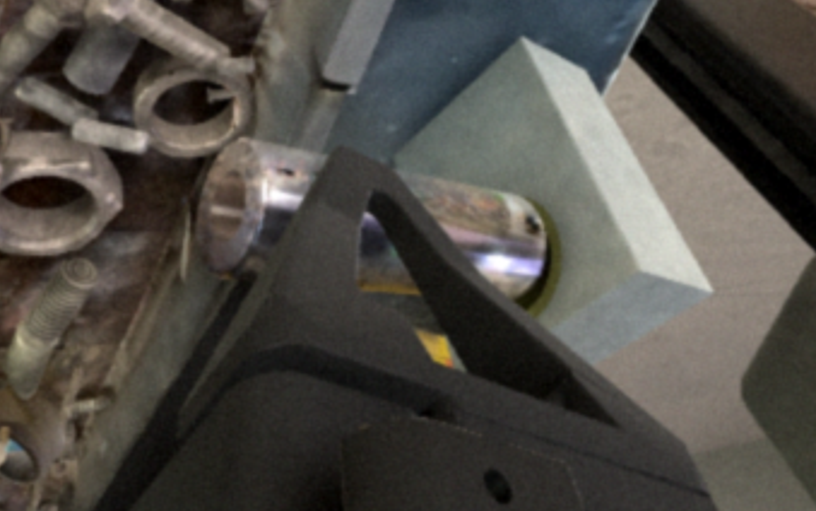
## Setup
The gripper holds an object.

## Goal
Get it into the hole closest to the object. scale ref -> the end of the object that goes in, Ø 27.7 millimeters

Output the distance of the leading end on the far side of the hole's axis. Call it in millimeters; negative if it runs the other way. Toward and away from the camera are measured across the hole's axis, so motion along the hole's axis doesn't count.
-7.7

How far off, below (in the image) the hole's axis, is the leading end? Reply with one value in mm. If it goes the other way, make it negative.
-3.7

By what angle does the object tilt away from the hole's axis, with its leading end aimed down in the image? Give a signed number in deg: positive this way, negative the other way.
-6

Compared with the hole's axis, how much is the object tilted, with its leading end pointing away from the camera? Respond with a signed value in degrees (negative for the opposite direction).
+1
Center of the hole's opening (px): [507, 261]
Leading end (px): [506, 246]
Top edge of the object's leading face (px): [514, 194]
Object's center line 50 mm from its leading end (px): [355, 227]
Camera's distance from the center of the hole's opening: 21.2 cm
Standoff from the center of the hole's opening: 9.9 mm
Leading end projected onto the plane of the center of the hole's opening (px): [531, 253]
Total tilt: 6°
